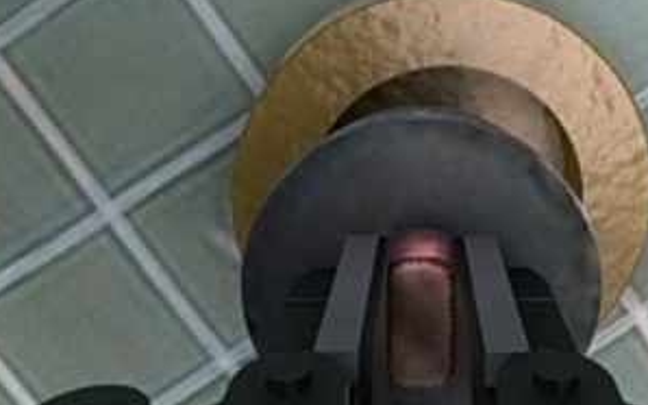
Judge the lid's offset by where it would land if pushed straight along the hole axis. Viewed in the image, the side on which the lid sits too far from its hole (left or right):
Left
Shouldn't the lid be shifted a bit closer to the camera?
No
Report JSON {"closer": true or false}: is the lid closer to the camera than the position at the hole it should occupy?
{"closer": true}
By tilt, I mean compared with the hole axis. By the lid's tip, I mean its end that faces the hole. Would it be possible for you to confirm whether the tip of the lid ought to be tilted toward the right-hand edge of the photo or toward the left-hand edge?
It ought to be tilted toward the left-hand edge.
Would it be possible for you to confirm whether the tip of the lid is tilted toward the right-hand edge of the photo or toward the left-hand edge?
It is tilted toward the right-hand edge.
